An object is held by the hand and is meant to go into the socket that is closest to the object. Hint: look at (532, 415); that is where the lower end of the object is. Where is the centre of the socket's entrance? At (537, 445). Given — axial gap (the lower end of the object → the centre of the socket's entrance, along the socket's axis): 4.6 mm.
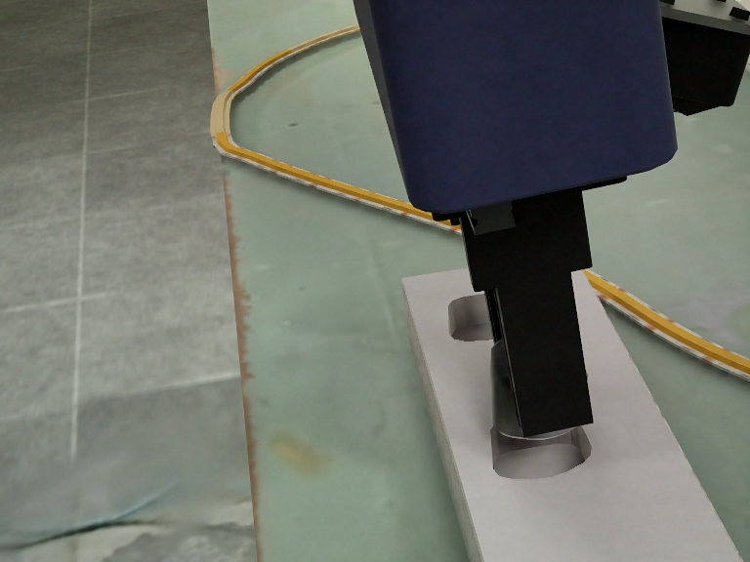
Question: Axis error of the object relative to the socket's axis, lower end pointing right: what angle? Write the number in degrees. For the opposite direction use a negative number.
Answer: -8

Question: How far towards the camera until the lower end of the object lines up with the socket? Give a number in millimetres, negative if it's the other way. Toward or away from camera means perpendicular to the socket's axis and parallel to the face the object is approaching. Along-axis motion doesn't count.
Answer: +5.6

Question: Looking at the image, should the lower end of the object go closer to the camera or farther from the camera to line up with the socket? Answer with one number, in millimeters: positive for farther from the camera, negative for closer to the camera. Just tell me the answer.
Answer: -5.6

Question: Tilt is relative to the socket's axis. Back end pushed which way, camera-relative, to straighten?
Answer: Toward the camera.

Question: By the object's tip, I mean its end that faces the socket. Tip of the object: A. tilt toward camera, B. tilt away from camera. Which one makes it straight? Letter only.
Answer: B

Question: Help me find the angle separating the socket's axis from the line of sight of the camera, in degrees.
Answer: 59

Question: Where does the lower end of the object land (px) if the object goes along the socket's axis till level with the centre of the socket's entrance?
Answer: (534, 432)

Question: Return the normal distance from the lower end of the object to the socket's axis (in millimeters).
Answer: 5.7
